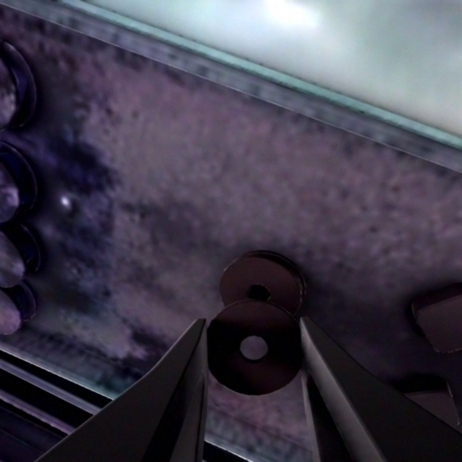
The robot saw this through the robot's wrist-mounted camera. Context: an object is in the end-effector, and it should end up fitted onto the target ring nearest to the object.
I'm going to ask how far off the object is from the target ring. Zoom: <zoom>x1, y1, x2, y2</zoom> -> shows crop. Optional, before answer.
<zoom>140, 190, 360, 410</zoom>
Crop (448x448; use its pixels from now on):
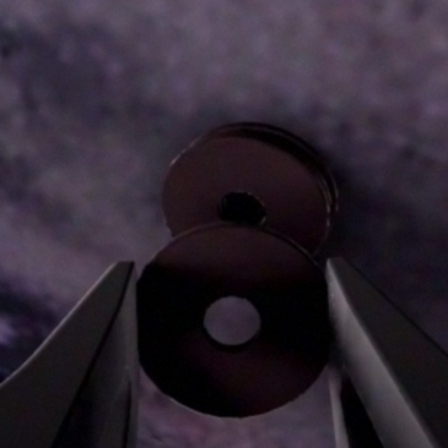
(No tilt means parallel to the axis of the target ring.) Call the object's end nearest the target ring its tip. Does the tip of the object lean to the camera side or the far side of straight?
It leans to the far side, by 20°.
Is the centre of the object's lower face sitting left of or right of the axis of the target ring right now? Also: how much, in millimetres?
3.1 mm right
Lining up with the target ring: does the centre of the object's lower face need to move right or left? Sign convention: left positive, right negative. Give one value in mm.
3.1
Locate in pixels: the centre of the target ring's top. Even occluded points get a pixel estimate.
(241, 212)
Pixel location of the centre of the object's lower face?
(231, 317)
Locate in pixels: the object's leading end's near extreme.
(254, 222)
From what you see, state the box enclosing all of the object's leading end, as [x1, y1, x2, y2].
[130, 220, 333, 411]
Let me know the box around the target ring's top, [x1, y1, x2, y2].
[160, 138, 328, 280]
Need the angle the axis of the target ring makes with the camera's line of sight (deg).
36
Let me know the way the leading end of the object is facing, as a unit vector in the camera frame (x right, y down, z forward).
[0.04, -0.14, 0.99]
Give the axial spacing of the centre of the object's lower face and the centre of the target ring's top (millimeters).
24.4
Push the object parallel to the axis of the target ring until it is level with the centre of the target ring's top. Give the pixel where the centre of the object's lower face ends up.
(258, 219)
